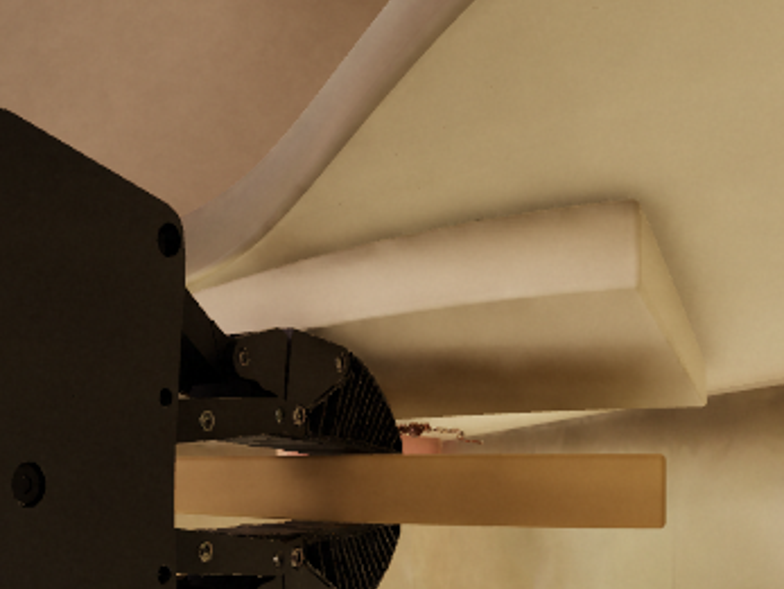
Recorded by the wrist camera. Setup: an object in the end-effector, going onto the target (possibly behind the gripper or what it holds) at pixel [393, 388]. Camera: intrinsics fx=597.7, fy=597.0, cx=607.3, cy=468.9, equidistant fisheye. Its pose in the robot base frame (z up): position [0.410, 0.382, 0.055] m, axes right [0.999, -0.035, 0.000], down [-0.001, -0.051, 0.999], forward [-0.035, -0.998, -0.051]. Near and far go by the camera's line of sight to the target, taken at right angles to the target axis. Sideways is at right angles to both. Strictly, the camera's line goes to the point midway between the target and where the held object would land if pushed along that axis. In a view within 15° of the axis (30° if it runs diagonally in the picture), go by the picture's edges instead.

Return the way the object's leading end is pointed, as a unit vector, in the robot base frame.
[0.00, 0.02, -1.00]
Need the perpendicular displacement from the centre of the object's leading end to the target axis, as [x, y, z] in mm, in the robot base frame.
[3.1, 16.0, 0.0]
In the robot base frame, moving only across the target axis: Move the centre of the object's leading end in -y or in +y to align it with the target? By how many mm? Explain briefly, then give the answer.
Move right ≈ -3.3 mm, along [0.92, -0.38, 0.00]
Move away from the camera ≈ -15.9 mm, along [-0.38, -0.92, 0.00]
y: -3.3 × -0.38 + -15.9 × -0.92 = 15.9 mm
Answer: +y, 15.9 mm
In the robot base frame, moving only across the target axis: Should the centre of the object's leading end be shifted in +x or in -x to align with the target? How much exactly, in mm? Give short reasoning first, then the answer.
Move right ≈ -3.3 mm, along [0.92, -0.38, 0.00]
Move away from the camera ≈ -15.9 mm, along [-0.38, -0.92, 0.00]
x: -3.3 × 0.92 + -15.9 × -0.38 = 3.0 mm
Answer: +x, 3.0 mm
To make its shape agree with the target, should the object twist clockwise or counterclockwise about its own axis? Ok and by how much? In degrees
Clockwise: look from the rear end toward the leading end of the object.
counterclockwise, 9 degrees
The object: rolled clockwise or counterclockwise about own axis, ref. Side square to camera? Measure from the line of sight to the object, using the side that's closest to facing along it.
counterclockwise
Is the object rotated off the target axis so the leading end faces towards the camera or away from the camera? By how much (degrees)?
towards, 1 degree
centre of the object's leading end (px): x=399, y=465
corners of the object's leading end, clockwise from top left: x=81, y=458, x=666, y=453, x=662, y=471, x=297, y=470
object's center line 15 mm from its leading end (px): x=398, y=503
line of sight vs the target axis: 80 degrees
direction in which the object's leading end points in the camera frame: [0.00, -1.00, 0.03]
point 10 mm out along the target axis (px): x=392, y=415
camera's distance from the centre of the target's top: 22.7 cm
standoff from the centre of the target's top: 27.5 mm
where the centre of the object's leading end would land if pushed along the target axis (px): x=401, y=396
